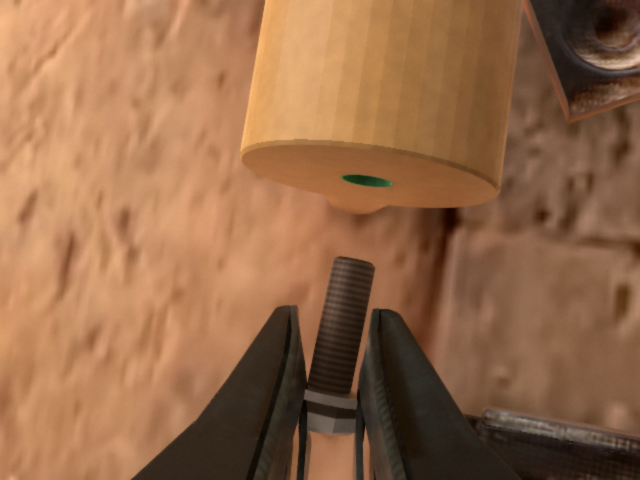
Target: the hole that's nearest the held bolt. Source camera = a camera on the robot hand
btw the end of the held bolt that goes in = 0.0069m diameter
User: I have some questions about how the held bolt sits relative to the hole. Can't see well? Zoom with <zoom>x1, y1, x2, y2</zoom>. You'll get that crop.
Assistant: <zoom>170, 30, 520, 380</zoom>
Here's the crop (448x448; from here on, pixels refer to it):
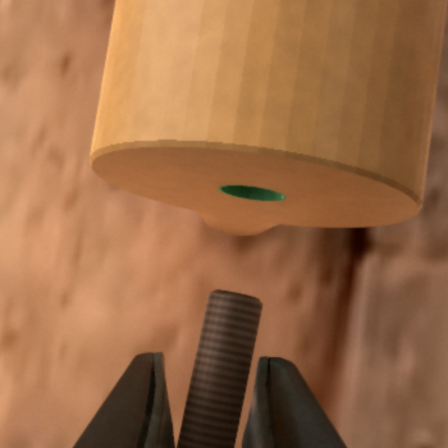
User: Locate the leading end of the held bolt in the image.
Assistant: (236, 294)
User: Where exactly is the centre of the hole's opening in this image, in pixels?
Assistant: (252, 193)
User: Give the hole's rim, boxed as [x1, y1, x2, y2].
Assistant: [221, 185, 283, 200]
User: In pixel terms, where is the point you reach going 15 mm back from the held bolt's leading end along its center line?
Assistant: (211, 415)
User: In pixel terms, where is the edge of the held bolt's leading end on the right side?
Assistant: (264, 299)
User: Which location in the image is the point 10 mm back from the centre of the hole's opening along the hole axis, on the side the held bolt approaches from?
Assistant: (240, 271)
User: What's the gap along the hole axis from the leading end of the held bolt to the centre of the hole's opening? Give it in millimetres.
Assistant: 13 mm
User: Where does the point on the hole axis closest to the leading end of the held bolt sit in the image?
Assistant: (237, 295)
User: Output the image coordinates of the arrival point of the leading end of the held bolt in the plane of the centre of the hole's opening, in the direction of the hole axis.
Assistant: (251, 190)
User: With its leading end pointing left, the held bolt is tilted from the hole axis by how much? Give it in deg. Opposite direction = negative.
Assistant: -3
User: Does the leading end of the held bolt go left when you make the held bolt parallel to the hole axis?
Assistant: Yes
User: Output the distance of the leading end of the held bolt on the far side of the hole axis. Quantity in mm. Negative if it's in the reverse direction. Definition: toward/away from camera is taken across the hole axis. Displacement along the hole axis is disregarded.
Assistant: -2
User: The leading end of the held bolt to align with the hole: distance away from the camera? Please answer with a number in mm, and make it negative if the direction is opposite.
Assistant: +2
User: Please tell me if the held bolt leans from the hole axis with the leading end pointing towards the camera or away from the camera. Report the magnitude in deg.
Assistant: 0°
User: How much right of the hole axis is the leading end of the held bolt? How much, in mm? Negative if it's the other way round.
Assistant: 0
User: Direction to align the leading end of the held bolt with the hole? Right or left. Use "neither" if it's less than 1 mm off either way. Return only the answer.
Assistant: neither
